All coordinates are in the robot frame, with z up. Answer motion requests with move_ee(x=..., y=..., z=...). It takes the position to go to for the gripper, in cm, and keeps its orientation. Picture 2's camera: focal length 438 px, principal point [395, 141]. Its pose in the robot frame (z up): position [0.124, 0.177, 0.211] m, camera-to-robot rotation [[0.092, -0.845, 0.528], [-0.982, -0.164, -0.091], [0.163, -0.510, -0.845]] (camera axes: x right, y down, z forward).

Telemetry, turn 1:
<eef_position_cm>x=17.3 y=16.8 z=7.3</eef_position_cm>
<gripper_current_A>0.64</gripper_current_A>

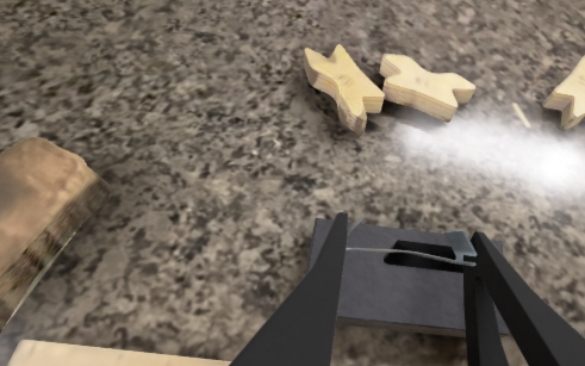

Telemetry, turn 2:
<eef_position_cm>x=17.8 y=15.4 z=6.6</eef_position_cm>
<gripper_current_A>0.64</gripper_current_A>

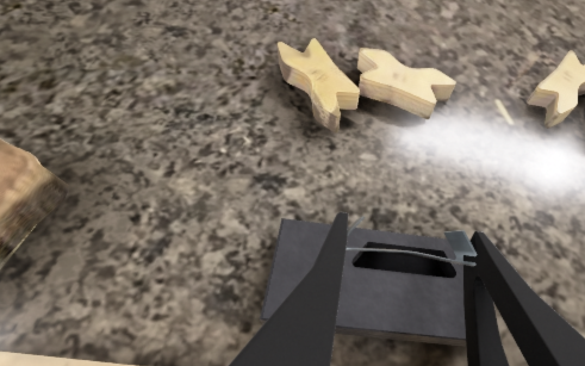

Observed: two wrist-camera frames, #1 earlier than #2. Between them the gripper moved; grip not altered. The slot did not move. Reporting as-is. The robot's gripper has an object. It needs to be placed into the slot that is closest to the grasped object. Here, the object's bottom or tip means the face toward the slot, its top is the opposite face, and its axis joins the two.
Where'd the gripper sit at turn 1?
x=17.3 y=16.8 z=7.3

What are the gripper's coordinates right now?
x=17.8 y=15.4 z=6.6

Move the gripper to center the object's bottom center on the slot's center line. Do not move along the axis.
move_ee(x=18.2, y=14.6, z=6.6)
